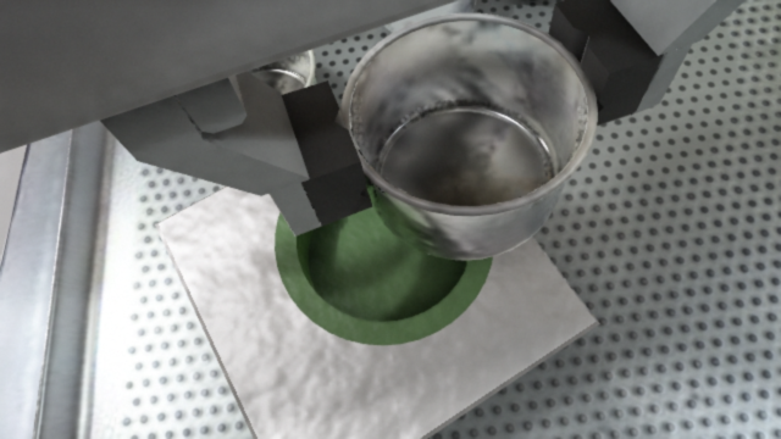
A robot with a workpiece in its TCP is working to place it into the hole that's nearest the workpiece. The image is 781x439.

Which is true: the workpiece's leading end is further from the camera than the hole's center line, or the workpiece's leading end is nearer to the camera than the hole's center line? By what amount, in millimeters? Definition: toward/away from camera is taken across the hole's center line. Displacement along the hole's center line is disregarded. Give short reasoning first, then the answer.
Lower end at (461, 177), hole at (383, 233)
Gap along the axis ≈ 16.9 mm
Pushed straight in, it lands at (455, 208)
Its miss has a component of 26.2 px further from the camera
Scale that way ≈ 3.91 px/mm
Offset = 26.2 / 3.91 = 6.7 mm
Answer: Further, 6.7 mm
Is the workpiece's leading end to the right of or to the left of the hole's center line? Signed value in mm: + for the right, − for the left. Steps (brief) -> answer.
Lower end at (461, 177), hole at (383, 233)
Gap along the axis ≈ 16.9 mm
Pushed straight in, it lands at (455, 208)
Its miss has a component of 71.4 px to the right
Scale that way ≈ 4.22 px/mm
Offset = 71.4 / 4.22 = 16.9 mm
Answer: 16.9
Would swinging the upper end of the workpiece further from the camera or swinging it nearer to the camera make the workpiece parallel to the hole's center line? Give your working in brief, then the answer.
Lower end at (461, 177)
20 mm back along its center line: (465, 116)
If it were straight, that would be at (470, 125)
The difference has a component of 9.4 px further from the camera
At about 4.93 px/mm, that's 9.4 / 4.93 = 1.9 mm
Its upper end leans asin(1.9 / 20) = 5° that way, so its lower end points nearer to the camera
Answer: Nearer
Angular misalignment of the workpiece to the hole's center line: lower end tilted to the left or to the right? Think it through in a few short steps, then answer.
Lower end at (461, 177)
20 mm back along its center line: (465, 116)
If it were straight, that would be at (470, 125)
The difference has a component of 5.4 px to the left
At about 5.79 px/mm, that's 5.4 / 5.79 = 0.9 mm
Its upper end leans asin(0.9 / 20) = 3° that way, so its lower end points to the right
Answer: Right
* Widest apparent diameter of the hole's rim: 176 px
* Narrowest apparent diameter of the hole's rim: 164 px
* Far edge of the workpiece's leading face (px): (460, 104)
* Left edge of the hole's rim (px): (296, 231)
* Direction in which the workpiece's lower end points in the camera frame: [0.09, 0.46, 0.88]
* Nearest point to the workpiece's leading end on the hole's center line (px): (379, 205)
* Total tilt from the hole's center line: 6 degrees
